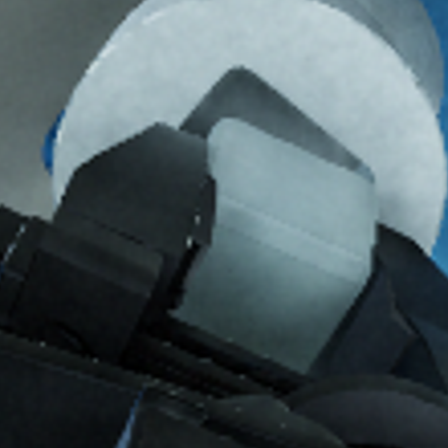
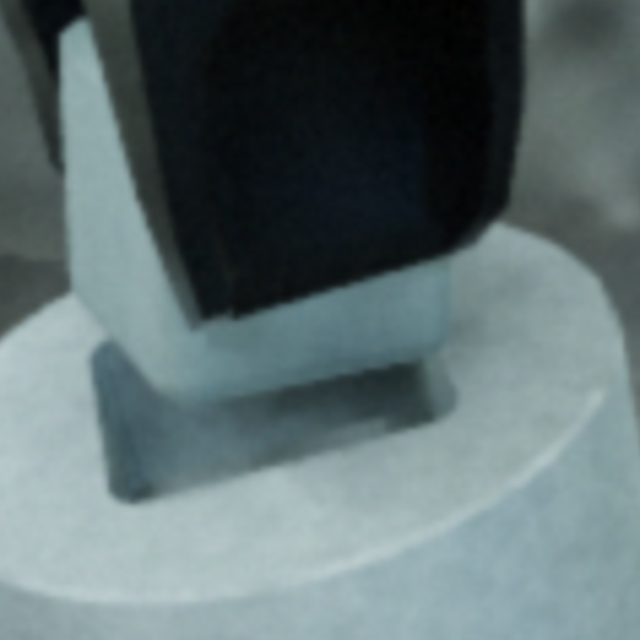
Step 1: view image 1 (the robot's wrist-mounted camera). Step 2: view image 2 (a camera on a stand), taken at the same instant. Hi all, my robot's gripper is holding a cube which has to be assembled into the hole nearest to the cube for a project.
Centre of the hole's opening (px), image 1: (249, 190)
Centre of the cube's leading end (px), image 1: (266, 213)
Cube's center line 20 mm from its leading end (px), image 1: (251, 292)
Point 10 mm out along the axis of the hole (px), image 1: (249, 213)
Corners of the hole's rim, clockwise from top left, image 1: (237, 57), (383, 179), (261, 313), (115, 202)
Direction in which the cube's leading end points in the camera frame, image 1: [0.05, -0.55, 0.83]
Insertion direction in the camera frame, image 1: [-0.06, -0.39, 0.92]
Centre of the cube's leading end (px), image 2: (257, 327)
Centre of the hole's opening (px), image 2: (265, 377)
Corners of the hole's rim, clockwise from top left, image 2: (86, 344), (398, 261), (466, 414), (112, 511)
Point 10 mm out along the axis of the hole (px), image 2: (238, 269)
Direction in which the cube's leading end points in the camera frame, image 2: [-0.03, 0.92, 0.38]
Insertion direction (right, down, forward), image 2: [0.17, 0.88, 0.45]
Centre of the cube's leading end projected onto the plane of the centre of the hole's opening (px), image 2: (265, 355)
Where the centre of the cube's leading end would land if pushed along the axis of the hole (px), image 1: (266, 207)
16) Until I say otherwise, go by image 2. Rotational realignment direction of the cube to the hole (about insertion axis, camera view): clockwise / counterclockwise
clockwise
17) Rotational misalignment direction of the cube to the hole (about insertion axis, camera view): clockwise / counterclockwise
counterclockwise
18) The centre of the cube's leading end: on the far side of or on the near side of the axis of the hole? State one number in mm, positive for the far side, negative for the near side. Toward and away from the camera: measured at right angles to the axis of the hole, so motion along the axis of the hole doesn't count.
3.6
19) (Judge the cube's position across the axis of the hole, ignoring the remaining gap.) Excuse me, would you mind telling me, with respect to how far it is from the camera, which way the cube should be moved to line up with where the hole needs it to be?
Nearer the camera
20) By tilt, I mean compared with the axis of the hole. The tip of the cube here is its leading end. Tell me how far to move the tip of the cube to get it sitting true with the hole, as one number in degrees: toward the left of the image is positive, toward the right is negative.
-12°
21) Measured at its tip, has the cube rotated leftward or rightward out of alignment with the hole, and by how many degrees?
Leftward, 12°
